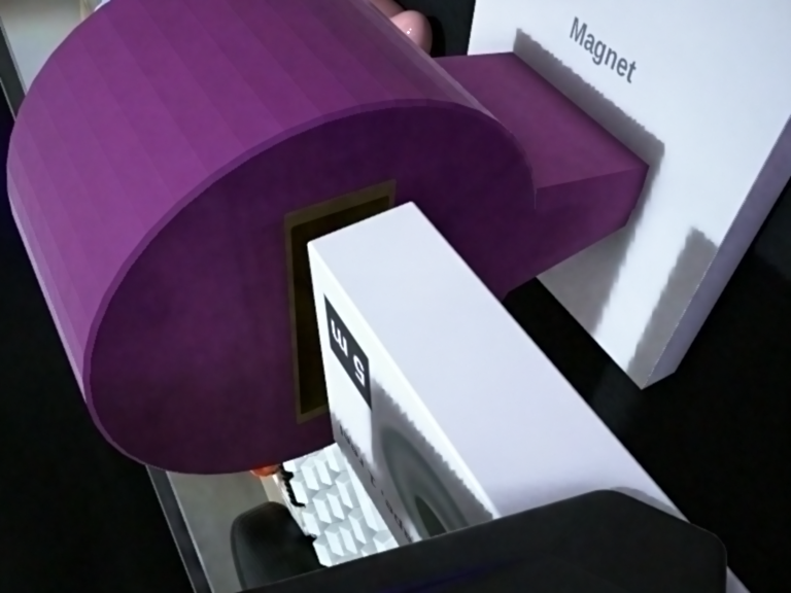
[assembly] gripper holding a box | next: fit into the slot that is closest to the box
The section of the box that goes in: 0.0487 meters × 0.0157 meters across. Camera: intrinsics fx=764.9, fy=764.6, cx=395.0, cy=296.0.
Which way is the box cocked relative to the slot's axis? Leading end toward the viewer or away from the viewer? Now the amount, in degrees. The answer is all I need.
1° away
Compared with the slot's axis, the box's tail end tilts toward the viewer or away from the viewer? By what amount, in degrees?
1° toward
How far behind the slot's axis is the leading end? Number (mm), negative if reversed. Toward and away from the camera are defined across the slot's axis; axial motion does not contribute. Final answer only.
-9.3
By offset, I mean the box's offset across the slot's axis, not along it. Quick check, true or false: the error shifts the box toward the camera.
True
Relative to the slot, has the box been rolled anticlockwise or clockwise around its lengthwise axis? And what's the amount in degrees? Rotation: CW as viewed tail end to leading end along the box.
4° anticlockwise
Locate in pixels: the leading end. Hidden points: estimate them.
[365, 334]
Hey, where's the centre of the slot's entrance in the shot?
[339, 318]
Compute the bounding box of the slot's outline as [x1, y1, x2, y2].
[290, 193, 389, 416]
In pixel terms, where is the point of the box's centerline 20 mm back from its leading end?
[435, 434]
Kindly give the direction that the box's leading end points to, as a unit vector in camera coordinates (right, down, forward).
[-0.50, -0.66, 0.55]
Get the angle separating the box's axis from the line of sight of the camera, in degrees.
57
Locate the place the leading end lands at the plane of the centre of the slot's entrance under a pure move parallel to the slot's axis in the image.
[330, 284]
